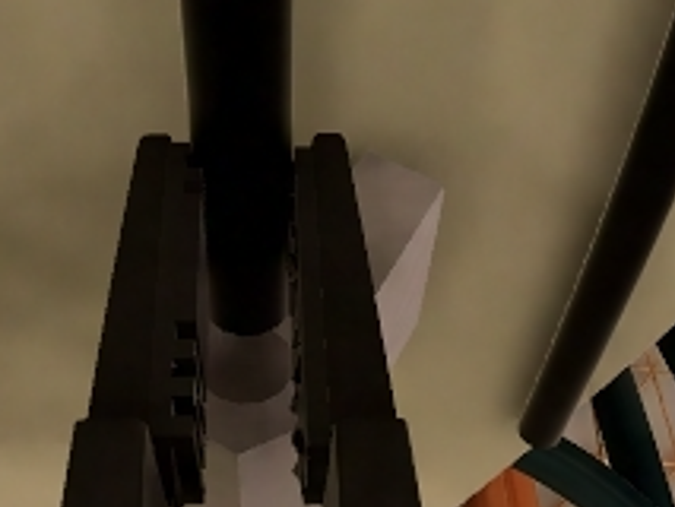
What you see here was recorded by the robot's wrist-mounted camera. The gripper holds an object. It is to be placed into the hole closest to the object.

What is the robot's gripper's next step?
Shift the object 4.1 mm closer to the camera. Then slide it straight in.
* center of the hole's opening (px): (245, 363)
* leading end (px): (247, 303)
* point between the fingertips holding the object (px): (243, 185)
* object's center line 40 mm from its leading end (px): (238, 44)
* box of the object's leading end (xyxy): [204, 271, 290, 336]
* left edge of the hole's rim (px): (196, 364)
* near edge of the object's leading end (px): (248, 336)
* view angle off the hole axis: 36°
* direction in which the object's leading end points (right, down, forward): [0.00, 0.65, 0.76]
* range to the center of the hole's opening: 12.2 cm
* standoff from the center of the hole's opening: 7.9 mm
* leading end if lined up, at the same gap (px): (244, 327)
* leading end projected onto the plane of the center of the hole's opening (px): (248, 338)
